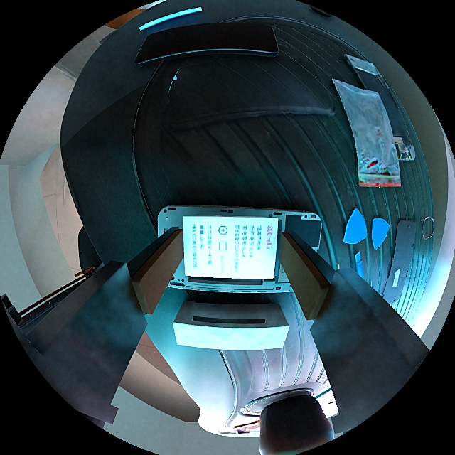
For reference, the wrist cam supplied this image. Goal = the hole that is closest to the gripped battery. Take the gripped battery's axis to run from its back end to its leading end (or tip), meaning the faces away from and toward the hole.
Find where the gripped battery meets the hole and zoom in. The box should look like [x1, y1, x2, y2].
[90, 190, 310, 410]
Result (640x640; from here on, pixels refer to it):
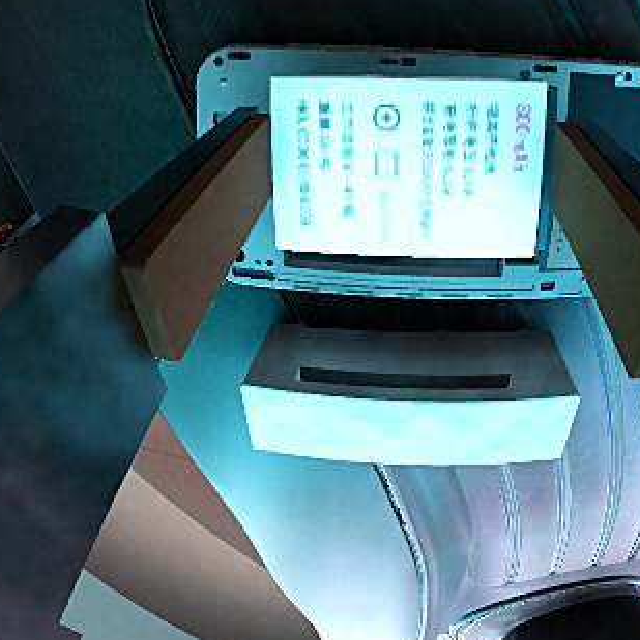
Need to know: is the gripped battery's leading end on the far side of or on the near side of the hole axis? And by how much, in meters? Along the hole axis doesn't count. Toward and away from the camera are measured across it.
Near side, 0.0075 m
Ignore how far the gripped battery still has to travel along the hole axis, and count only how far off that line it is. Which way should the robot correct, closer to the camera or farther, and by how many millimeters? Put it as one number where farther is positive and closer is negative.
+7.5 mm
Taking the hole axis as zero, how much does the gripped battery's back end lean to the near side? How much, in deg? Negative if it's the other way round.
-1
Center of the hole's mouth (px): [404, 381]
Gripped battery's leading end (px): [409, 252]
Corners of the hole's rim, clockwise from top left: [299, 366], [510, 374], [514, 387], [294, 379]
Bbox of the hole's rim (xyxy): [294, 366, 514, 387]
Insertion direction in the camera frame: [-0.03, 0.99, 0.15]
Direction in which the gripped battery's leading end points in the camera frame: [-0.02, 0.99, 0.13]
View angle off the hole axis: 49 deg
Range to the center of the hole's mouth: 12.0 cm
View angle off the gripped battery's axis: 66 deg
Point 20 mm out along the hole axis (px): [408, 314]
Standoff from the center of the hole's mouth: 0.0392 m
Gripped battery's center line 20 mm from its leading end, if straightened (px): [413, 150]
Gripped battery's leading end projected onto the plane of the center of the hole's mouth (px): [402, 401]
